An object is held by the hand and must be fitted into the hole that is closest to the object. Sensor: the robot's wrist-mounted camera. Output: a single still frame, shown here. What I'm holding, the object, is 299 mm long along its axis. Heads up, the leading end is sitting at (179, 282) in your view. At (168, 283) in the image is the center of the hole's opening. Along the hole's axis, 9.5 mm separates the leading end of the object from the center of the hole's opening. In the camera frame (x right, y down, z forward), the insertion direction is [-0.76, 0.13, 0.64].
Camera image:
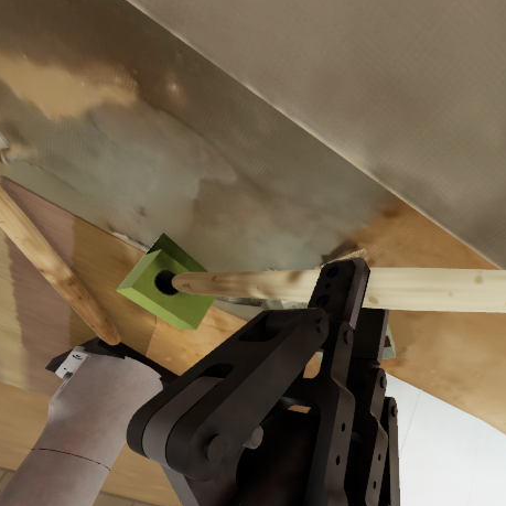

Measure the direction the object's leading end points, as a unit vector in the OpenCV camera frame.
[-0.77, 0.03, 0.64]
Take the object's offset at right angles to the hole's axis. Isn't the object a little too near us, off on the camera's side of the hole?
No
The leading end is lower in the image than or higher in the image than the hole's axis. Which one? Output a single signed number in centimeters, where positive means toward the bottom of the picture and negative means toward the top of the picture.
0.2
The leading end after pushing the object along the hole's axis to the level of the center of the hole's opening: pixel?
(174, 283)
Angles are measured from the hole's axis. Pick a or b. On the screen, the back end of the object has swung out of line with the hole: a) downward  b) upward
a
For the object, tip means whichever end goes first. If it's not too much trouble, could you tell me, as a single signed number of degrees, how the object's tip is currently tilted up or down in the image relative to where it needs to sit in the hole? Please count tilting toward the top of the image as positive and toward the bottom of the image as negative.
+5°
